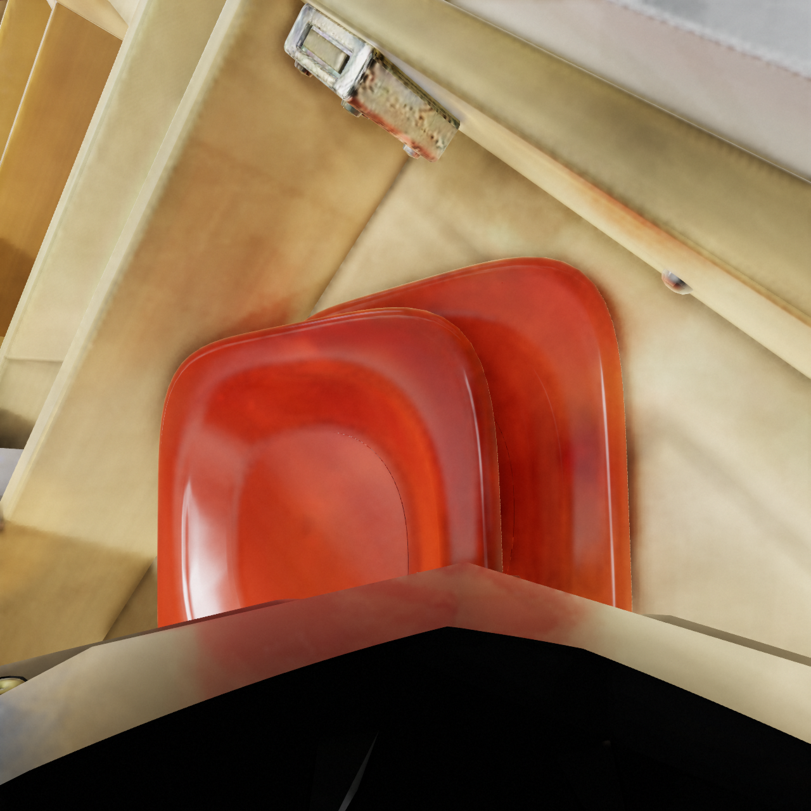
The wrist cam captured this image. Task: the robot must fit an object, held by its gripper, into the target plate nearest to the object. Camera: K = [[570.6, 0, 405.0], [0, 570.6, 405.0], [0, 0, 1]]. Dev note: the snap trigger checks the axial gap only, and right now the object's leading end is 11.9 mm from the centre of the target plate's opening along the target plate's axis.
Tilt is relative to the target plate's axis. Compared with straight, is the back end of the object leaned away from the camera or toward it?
Toward the camera
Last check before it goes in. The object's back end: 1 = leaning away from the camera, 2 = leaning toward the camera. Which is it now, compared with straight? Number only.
2
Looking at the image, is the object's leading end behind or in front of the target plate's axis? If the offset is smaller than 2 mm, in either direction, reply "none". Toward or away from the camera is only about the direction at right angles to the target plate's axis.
behind
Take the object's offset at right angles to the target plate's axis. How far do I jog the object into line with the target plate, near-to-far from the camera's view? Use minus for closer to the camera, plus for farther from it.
-23.2 mm
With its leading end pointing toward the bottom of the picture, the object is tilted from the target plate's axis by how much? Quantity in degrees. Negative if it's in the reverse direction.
-5.6
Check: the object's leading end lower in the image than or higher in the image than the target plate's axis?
lower
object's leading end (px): (317, 543)
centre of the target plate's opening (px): (388, 504)
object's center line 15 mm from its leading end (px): (285, 551)
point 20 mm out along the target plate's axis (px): (345, 504)
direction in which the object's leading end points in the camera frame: [0.57, 0.05, 0.82]
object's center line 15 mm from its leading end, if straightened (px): (282, 546)
